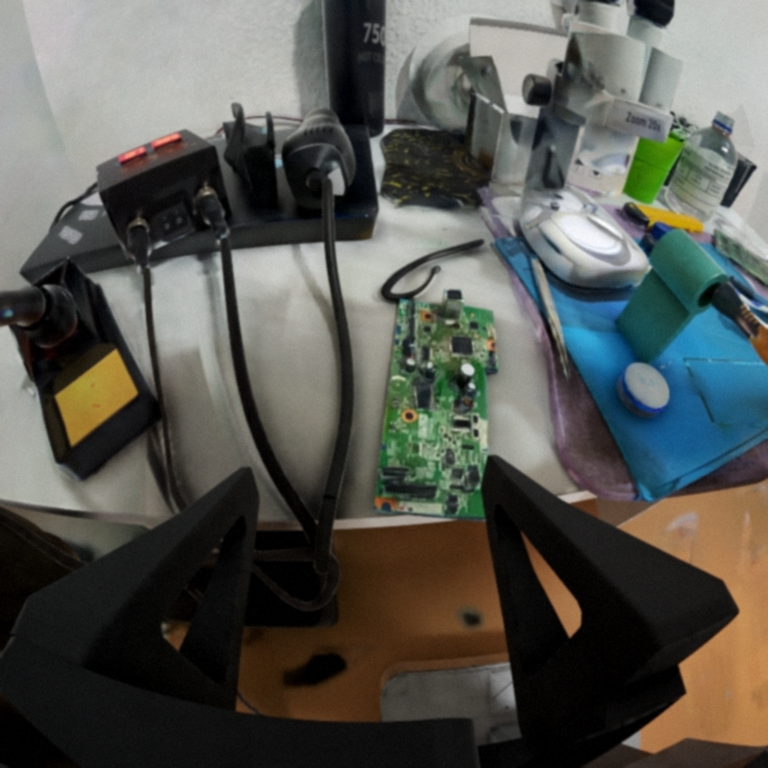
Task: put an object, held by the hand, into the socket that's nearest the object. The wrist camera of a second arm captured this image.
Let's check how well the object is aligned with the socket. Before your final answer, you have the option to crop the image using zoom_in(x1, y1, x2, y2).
zoom_in(638, 240, 768, 370)
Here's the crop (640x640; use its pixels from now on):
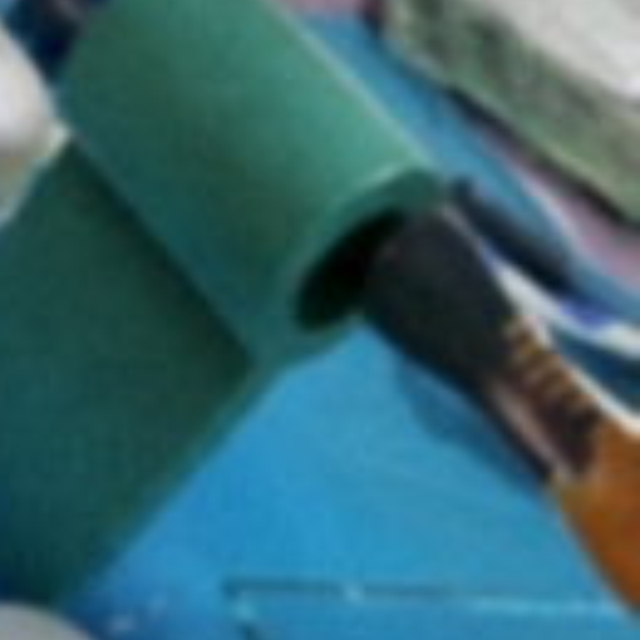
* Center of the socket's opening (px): (353, 271)
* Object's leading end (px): (396, 256)
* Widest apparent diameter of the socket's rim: 160 px
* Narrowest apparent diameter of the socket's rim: 63 px
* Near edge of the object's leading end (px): (379, 235)
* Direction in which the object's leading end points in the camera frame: [-0.23, -0.75, 0.62]
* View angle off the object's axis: 68°
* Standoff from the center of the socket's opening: 4.6 mm
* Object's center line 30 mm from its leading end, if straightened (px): (549, 450)
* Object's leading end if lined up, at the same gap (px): (375, 299)
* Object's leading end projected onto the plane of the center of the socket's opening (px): (372, 228)

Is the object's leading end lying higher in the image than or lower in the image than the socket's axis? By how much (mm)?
Higher, 5.5 mm

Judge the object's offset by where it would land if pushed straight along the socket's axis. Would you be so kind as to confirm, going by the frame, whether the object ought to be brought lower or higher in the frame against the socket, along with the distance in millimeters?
Lower, 5.5 mm

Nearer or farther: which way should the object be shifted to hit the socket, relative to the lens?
Farther

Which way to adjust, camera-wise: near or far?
Far.

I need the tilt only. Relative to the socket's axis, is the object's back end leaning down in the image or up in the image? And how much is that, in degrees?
Up, 5°
